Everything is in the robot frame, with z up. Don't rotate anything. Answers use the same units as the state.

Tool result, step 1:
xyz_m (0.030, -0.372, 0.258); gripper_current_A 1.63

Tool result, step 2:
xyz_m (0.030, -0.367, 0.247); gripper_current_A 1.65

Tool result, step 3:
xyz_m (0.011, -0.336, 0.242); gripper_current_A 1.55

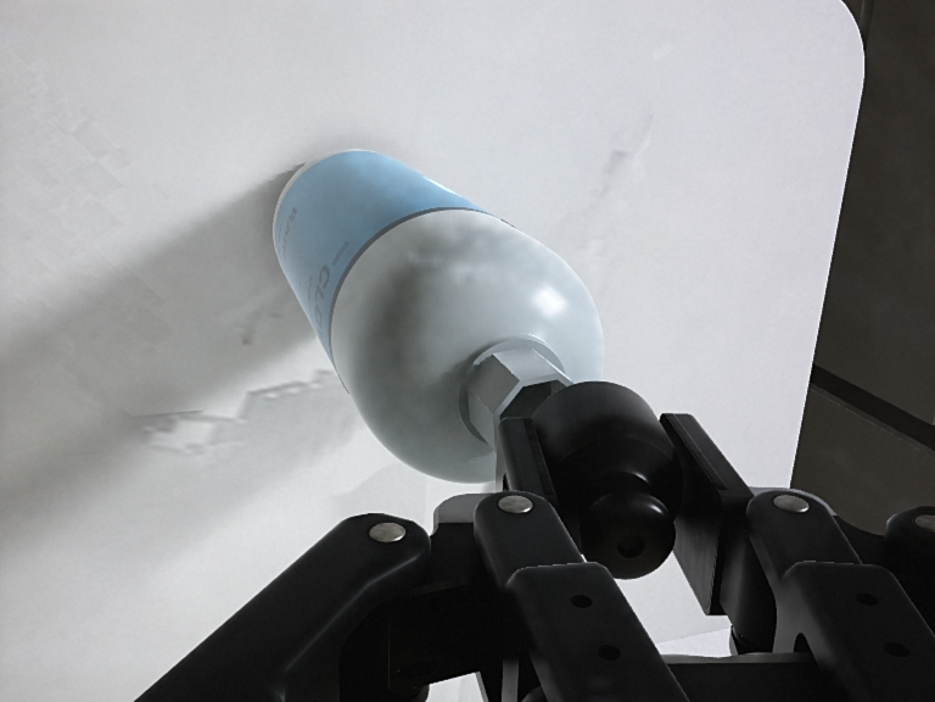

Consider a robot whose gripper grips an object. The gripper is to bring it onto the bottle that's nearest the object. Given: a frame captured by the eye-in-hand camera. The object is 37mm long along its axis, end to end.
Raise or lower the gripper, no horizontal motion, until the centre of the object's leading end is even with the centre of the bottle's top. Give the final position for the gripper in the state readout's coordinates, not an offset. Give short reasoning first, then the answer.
Now at (0.011, -0.336, 0.242)
Move by (0.000, 0.000, -0.009)
x: 0.011 + 0.000 = 0.011
y: -0.336 + 0.000 = -0.336
z: 0.242 - 0.009 = 0.233
=> (0.011, -0.336, 0.233)

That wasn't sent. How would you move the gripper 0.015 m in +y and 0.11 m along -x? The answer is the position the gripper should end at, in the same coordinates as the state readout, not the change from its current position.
(-0.099, -0.321, 0.242)
